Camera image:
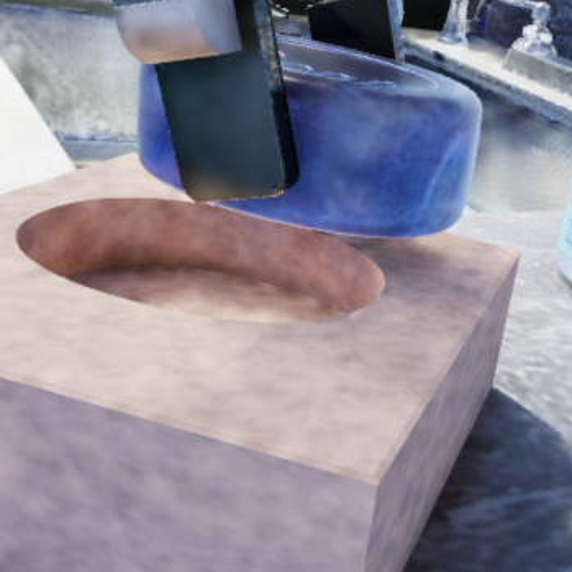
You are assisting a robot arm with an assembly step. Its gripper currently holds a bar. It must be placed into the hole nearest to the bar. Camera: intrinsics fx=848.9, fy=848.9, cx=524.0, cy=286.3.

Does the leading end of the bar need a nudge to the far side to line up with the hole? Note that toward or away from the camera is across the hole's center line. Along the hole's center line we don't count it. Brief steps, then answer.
Bottom at (304, 188), hole at (208, 252)
Gap along the axis ≈ 13.3 mm
Pushed straight in, it lands at (298, 241)
Its miss has a component of 18.9 px to the far side
Scale that way ≈ 1.66 px/mm
Offset = 18.9 / 1.66 = 11.4 mm
So: no

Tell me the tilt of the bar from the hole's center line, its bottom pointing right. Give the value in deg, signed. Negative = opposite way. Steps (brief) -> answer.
Bottom at (304, 188)
20 mm back along its center line: (314, 101)
If it were straight, that would be at (313, 101)
The difference has a component of 0.6 px right
At about 4.71 px/mm, that's 0.6 / 4.71 = 0.1 mm
Its rear end leans asin(0.1 / 20) = 0° that way
So: 0

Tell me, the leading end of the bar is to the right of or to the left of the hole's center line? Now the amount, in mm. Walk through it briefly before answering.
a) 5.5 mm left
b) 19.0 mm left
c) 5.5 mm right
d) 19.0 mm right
Bottom at (304, 188), hole at (208, 252)
Gap along the axis ≈ 13.3 mm
Pushed straight in, it lands at (298, 241)
Its miss has a component of 88.7 px right
Scale that way ≈ 4.67 px/mm
Offset = 88.7 / 4.67 = 19.0 mm
So: d
